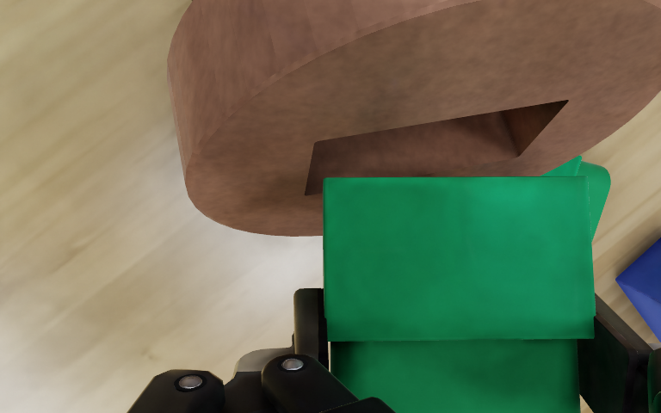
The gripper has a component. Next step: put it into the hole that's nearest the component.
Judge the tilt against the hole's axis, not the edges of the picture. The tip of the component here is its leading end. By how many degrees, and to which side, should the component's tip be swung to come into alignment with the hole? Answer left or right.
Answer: 15 degrees, left

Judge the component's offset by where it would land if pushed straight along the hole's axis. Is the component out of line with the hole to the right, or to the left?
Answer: right

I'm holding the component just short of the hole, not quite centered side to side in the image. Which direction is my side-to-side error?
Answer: Rightward.

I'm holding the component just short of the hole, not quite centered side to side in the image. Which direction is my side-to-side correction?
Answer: Leftward.

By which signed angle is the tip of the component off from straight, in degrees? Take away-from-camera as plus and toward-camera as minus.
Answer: -9°

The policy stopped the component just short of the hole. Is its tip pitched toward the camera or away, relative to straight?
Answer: Its tip is pitched toward the camera.

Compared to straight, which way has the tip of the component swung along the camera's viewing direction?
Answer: Toward the camera
